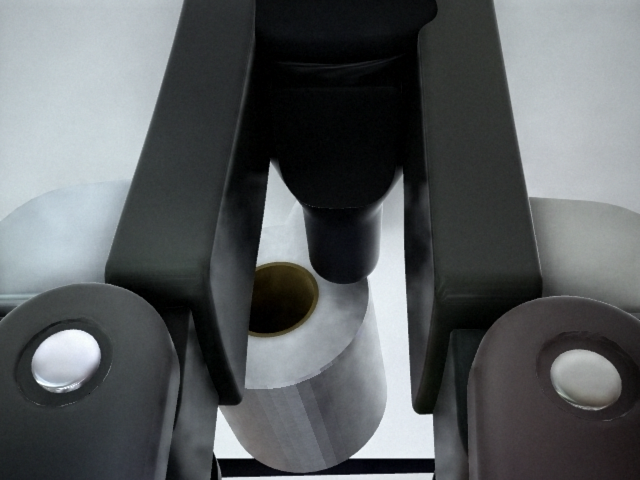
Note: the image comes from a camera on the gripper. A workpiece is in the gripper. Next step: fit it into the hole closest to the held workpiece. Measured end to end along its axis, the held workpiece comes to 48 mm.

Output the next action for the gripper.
Tilt the workpiece's rear end 3.8 deg left and 11.0 deg away from the camera, pivoting on its leading end. Move the workpiece 12.4 mm left and 2.0 mm towards the camera. Then guide it straight in.
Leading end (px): (344, 254)
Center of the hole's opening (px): (272, 298)
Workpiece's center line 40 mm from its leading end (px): (339, 64)
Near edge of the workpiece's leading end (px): (353, 284)
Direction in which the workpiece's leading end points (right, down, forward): [0.04, 0.50, 0.86]
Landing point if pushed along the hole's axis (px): (346, 266)
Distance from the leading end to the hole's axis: 12.5 mm
